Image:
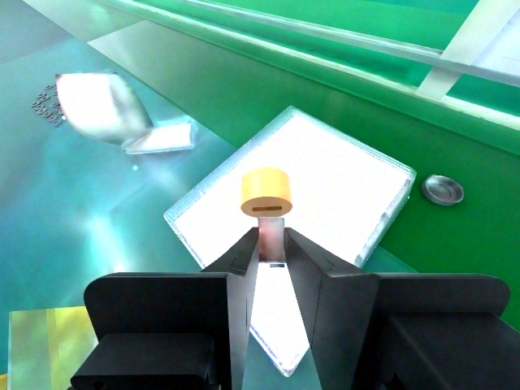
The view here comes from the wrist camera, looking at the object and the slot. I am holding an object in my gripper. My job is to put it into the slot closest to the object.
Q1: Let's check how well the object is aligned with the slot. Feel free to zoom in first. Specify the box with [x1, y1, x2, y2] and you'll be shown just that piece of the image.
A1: [220, 190, 320, 290]
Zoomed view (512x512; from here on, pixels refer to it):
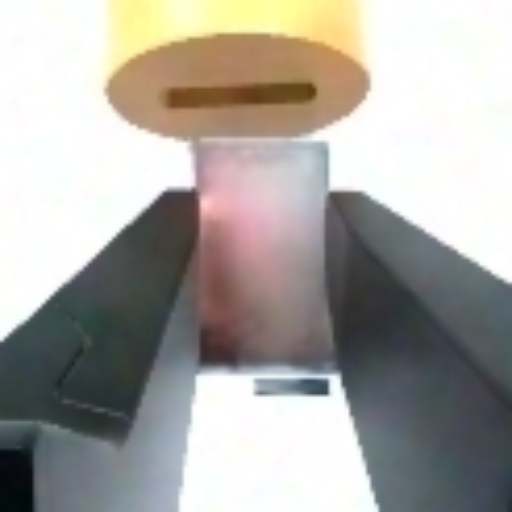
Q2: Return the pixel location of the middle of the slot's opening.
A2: x=237, y=95
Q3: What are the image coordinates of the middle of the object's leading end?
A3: x=257, y=141
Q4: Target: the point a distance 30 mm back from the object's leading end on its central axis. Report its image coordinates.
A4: x=263, y=389
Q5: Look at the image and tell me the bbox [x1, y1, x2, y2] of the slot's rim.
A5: [158, 81, 316, 109]
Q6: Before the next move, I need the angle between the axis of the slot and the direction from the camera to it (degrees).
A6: 65.2°
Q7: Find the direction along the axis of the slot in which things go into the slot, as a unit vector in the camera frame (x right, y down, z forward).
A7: [-0.01, -0.87, 0.49]
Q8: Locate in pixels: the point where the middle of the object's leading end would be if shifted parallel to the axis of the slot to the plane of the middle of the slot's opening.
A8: x=254, y=95
